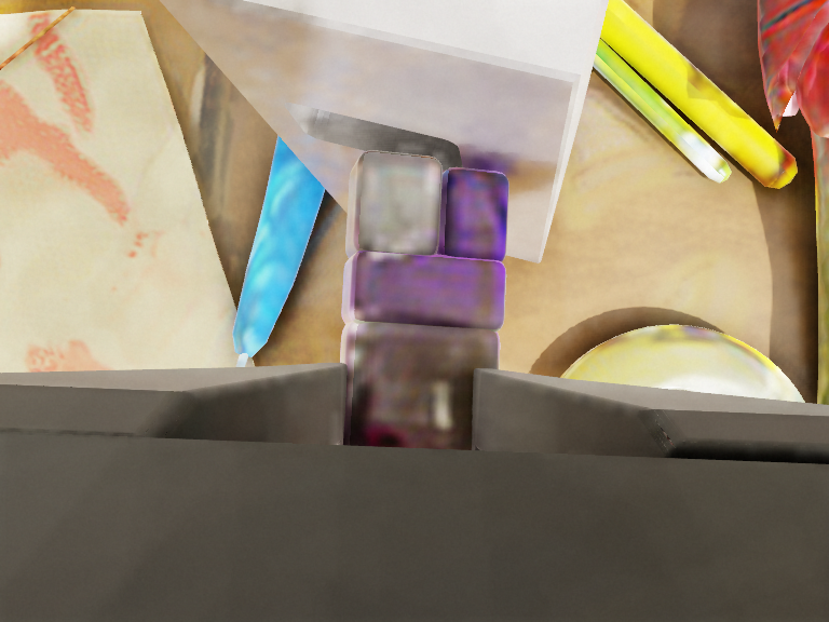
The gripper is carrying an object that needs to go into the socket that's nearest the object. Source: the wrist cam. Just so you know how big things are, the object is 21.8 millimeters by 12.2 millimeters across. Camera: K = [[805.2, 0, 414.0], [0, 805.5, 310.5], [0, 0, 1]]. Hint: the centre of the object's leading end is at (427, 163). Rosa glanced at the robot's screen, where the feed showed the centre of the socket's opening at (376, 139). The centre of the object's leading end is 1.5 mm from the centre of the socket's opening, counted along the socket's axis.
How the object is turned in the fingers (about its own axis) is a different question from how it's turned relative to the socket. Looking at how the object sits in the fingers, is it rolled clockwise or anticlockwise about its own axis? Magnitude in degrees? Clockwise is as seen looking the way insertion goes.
11° clockwise

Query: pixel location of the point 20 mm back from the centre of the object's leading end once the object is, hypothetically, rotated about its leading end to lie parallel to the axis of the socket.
(389, 297)

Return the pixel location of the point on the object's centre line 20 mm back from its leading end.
(419, 302)

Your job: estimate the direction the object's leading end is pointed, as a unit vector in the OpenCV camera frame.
[0.05, -1.00, 0.06]

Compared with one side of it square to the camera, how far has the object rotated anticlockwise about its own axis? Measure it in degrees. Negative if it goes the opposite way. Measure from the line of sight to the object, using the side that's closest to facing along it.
-12

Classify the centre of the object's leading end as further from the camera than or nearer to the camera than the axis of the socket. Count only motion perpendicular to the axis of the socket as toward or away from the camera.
Nearer

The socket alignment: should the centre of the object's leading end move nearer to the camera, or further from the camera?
Further

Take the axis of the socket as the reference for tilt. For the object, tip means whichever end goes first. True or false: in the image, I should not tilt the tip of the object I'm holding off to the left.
True

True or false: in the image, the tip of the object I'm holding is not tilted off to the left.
False

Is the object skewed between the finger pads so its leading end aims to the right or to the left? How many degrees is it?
1° right

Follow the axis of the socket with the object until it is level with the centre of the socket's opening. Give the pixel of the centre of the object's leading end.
(430, 153)

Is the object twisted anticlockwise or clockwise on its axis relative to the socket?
Clockwise
